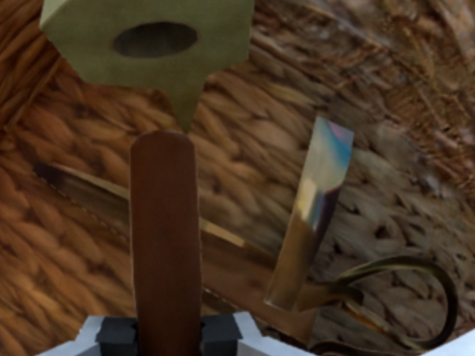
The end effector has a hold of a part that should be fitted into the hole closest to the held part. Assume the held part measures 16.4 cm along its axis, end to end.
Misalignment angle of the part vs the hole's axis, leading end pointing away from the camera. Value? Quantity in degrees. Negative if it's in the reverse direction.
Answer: -15

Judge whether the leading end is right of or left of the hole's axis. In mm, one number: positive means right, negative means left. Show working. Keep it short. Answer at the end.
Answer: Leading end at (161, 132), hole at (154, 41)
Gap along the axis ≈ 24.7 mm
Pushed straight in, it lands at (155, 50)
Its miss has a component of 1.2 px right
Scale that way ≈ 3.67 px/mm
Offset = 1.2 / 3.67 = 0.3 mm
So: 0.3

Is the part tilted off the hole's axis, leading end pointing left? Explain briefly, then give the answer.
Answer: Leading end at (161, 132)
50 mm back along its center line: (167, 320)
If it were straight, that would be at (174, 339)
The difference has a component of 5.8 px left
At about 3.97 px/mm, that's 5.8 / 3.97 = 1.5 mm
Its tail end leans asin(1.5 / 50) = 2° that way, so its leading end points right
So: No

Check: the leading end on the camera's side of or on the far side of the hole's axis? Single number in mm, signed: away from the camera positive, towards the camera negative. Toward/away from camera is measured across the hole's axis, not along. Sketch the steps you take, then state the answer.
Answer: Leading end at (161, 132), hole at (154, 41)
Gap along the axis ≈ 24.7 mm
Pushed straight in, it lands at (155, 50)
Its miss has a component of 9.3 px away from the camera
Scale that way ≈ 2.14 px/mm
Offset = 9.3 / 2.14 = 4.3 mm
So: 4.3

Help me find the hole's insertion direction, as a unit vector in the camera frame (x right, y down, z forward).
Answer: [-0.07, -0.97, 0.22]

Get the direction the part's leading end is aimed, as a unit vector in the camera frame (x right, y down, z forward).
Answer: [-0.03, -1.00, -0.04]

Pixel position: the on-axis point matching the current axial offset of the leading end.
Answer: (159, 125)

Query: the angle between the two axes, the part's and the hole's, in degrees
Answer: 15°
